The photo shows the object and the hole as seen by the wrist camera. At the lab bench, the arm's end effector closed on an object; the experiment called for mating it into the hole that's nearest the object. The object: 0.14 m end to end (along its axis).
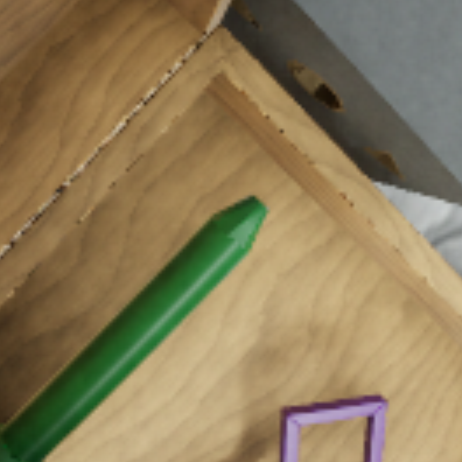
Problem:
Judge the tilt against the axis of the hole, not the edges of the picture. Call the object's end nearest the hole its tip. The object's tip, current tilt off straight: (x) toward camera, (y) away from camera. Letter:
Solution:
x
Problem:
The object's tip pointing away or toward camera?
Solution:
toward
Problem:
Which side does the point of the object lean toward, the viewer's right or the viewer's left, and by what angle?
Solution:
The viewer's right, 2°
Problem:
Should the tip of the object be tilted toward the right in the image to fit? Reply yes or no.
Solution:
no
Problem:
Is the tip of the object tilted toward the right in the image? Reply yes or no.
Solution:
yes
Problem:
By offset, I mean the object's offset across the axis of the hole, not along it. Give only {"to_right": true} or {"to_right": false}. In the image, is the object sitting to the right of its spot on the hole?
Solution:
{"to_right": true}
